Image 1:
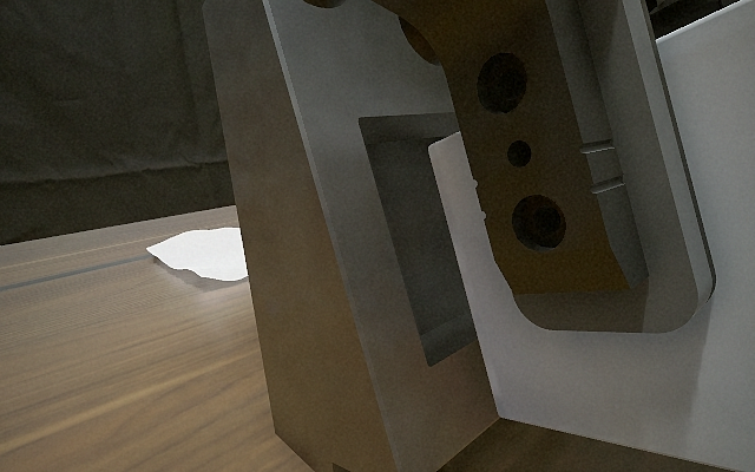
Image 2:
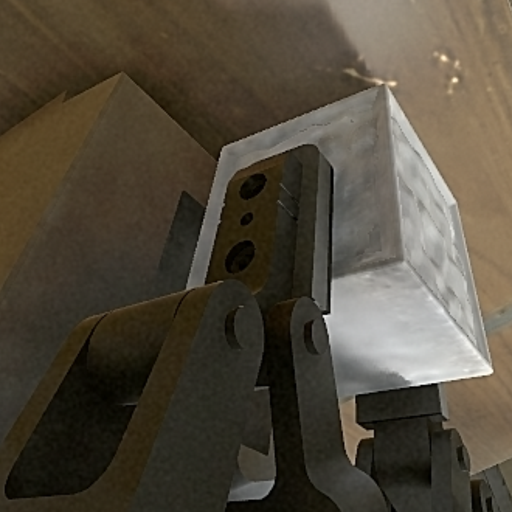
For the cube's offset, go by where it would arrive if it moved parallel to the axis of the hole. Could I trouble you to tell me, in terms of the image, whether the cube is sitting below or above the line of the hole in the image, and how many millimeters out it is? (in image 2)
Above, 9.9 mm
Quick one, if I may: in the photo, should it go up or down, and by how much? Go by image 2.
Down, 9.9 mm
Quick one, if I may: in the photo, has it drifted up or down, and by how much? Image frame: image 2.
Up, 9.9 mm
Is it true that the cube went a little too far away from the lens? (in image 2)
Yes
